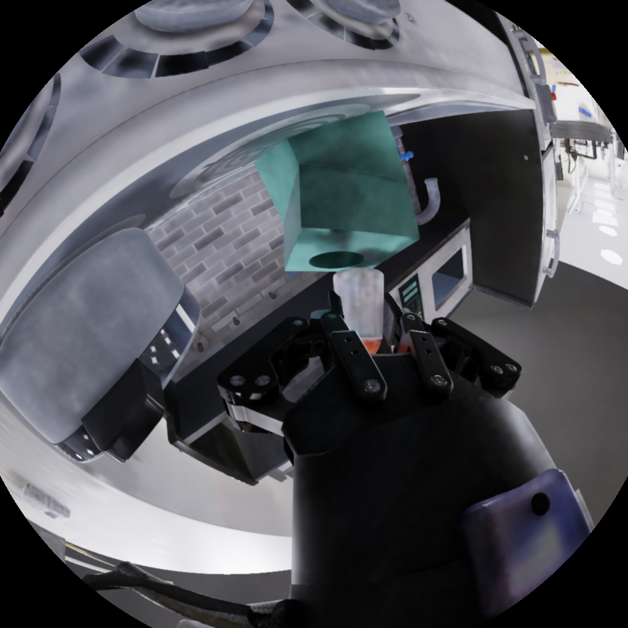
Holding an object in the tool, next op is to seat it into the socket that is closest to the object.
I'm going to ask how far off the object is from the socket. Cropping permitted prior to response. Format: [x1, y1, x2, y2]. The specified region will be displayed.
[270, 220, 420, 370]
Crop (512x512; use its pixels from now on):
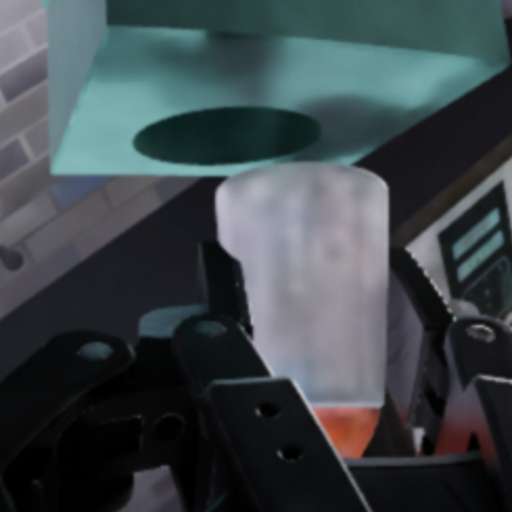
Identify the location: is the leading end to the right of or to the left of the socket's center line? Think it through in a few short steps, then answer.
Leading end at (301, 185), socket at (227, 139)
Gap along the axis ≈ 9.5 mm
Pushed straight in, it lands at (297, 141)
Its miss has a component of 69.5 px right
Scale that way ≈ 4.81 px/mm
Offset = 69.5 / 4.81 = 14.4 mm
=> right
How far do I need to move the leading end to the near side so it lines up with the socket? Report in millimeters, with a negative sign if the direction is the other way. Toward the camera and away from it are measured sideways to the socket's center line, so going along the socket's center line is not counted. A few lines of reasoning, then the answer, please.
Leading end at (301, 185), socket at (227, 139)
Gap along the axis ≈ 9.5 mm
Pushed straight in, it lands at (297, 141)
Its miss has a component of 7.6 px to the far side
Scale that way ≈ 1.43 px/mm
Offset = 7.6 / 1.43 = 5.3 mm
=> +5.3
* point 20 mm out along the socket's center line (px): (234, 234)
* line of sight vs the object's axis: 74°
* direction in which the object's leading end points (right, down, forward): [0.01, -0.99, 0.12]
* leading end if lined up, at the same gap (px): (230, 184)
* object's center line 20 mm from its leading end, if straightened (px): (309, 280)
